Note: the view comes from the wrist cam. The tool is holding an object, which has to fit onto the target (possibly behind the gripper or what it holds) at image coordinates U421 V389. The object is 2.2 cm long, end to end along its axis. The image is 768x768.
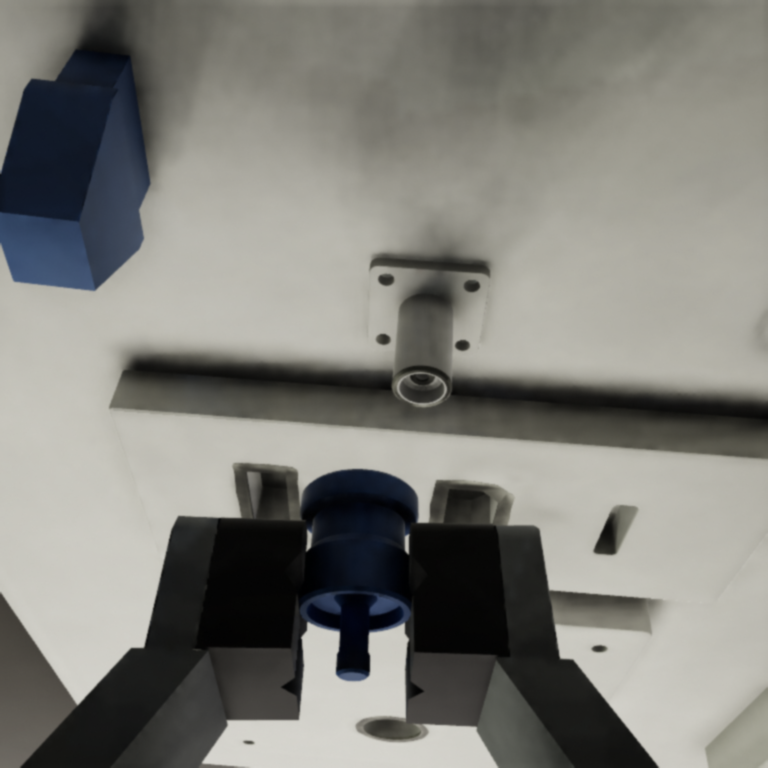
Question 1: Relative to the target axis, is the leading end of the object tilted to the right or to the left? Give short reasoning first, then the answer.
Leading end at (360, 497)
20 mm back along its center line: (353, 655)
If it were straight, that would be at (343, 650)
The difference has a component of 10.2 px to the right
At about 9.03 px/mm, that's 10.2 / 9.03 = 1.1 mm
Its back end leans asin(1.1 / 20) = 3° that way, so its leading end points to the left
So: Left

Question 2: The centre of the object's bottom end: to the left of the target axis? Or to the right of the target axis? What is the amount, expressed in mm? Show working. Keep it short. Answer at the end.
Leading end at (360, 497), target at (421, 389)
Gap along the axis ≈ 17.3 mm
Pushed straight on, it lands at (371, 393)
Its miss has a component of 50.1 px to the left
Scale that way ≈ 7.18 px/mm
Offset = 50.1 / 7.18 = 7.0 mm
So: Left, 7.0 mm

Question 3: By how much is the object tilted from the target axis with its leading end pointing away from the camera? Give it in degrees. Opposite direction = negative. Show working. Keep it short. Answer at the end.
If it were straight, the object would be seen about 57° from end-on
It's seen about 61° from end-on
Its back end leans 61 - 57 = 4° further from the camera, so its leading end points nearer to the camera
So: -4

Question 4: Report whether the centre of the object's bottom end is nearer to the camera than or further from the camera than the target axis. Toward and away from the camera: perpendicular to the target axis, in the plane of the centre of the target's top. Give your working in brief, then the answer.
Leading end at (360, 497), target at (421, 389)
Gap along the axis ≈ 17.3 mm
Pushed straight on, it lands at (371, 393)
Its miss has a component of 8.7 px further from the camera
Scale that way ≈ 4.69 px/mm
Offset = 8.7 / 4.69 = 1.9 mm
So: Further
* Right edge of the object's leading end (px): (418, 499)
